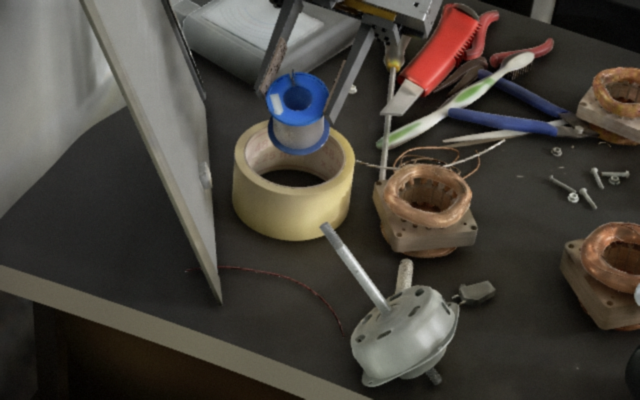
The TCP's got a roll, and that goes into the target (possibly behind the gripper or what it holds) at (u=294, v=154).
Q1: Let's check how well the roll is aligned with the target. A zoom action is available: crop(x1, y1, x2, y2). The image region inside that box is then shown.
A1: crop(180, 80, 370, 270)
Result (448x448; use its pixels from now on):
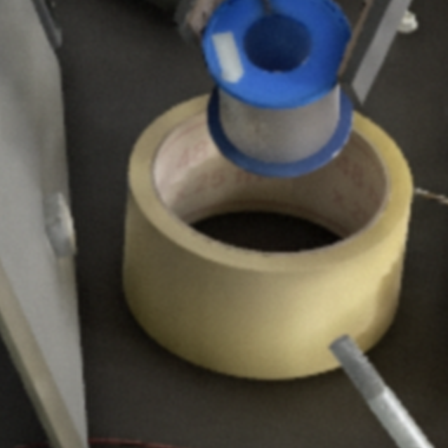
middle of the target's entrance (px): (270, 176)
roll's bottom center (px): (279, 116)
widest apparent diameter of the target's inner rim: 232 px
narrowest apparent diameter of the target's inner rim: 148 px
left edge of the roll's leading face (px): (206, 111)
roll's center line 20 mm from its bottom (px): (278, 83)
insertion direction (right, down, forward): [-0.09, 0.75, 0.66]
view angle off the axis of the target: 50 deg
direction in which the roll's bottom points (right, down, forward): [0.00, 0.50, 0.86]
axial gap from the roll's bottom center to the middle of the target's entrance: 22.6 mm
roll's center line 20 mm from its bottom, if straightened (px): (284, 70)
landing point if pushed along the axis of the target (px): (274, 167)
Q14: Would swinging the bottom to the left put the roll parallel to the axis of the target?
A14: yes
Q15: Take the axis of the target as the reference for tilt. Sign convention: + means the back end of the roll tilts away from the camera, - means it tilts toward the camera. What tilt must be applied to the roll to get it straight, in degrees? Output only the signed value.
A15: +19
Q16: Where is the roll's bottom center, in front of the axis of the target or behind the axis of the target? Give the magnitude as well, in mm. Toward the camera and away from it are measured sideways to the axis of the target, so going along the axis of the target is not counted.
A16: 5.1 mm behind
